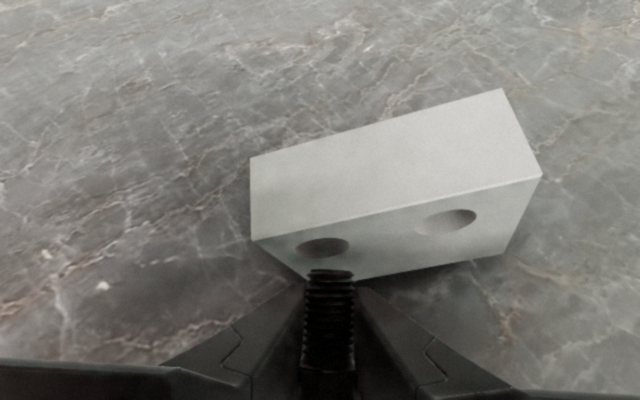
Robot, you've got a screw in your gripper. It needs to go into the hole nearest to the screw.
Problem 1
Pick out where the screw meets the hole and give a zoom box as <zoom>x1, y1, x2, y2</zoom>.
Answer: <zoom>230, 120, 510, 400</zoom>
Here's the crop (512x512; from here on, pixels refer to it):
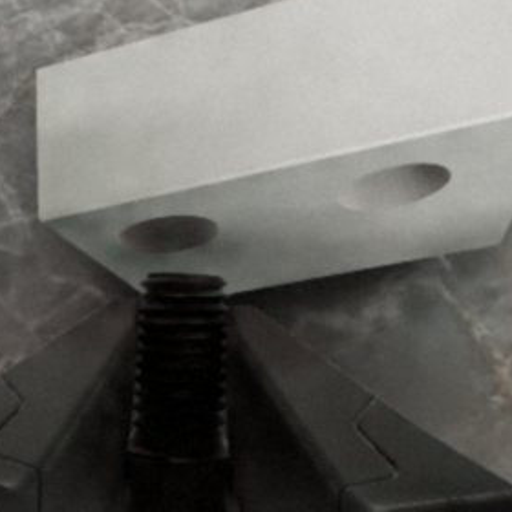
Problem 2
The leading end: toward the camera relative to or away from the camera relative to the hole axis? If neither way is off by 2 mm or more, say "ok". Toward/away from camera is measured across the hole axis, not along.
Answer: Away
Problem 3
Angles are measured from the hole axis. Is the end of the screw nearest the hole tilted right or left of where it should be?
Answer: right
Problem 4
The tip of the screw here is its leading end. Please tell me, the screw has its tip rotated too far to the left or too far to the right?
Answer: Too far to the right.
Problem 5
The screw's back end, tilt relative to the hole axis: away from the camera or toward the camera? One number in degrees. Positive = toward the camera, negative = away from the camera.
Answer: -13
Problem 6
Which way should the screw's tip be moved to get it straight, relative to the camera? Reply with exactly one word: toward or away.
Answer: away
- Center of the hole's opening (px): (168, 235)
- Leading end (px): (184, 275)
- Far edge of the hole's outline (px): (171, 252)
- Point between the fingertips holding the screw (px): (173, 335)
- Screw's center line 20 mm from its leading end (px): (178, 411)
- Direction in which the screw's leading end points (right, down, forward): [0.05, -0.97, 0.26]
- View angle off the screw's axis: 86°
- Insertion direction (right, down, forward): [-0.10, -0.88, 0.47]
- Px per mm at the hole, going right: 6.5
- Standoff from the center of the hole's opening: 5 mm
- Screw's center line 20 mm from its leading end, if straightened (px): (201, 411)
